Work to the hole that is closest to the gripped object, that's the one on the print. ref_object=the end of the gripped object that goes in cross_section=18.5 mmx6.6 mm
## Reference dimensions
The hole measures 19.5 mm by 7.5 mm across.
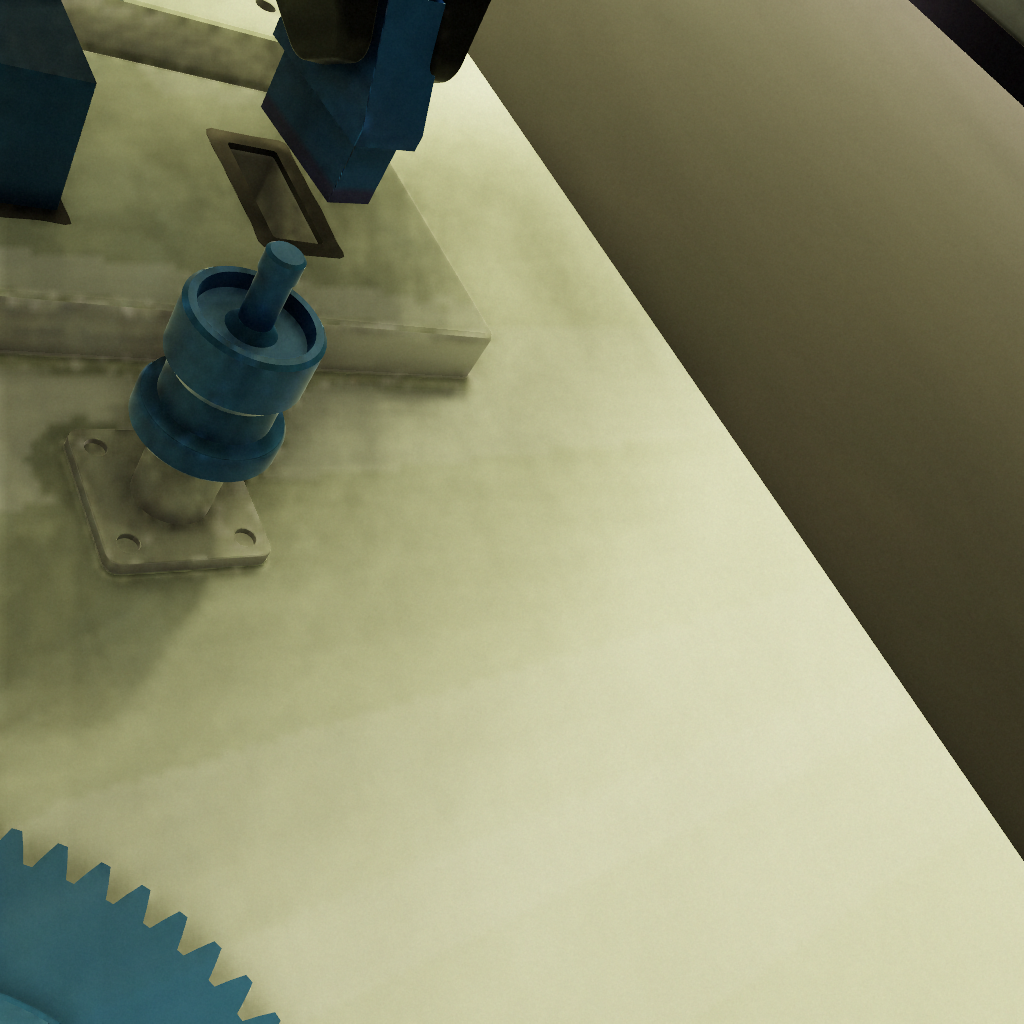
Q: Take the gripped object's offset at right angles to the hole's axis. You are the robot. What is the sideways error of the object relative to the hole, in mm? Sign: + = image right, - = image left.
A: +3 mm
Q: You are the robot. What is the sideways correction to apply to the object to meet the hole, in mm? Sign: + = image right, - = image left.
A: -3 mm
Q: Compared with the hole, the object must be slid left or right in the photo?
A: Left
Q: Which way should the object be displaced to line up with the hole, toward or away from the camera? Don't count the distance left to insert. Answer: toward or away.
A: toward
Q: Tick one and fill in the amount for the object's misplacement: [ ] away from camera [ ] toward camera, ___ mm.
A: Away from camera, 1 mm
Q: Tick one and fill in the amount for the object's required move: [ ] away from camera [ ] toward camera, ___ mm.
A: Toward camera, 1 mm
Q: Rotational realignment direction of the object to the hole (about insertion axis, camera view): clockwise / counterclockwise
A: clockwise
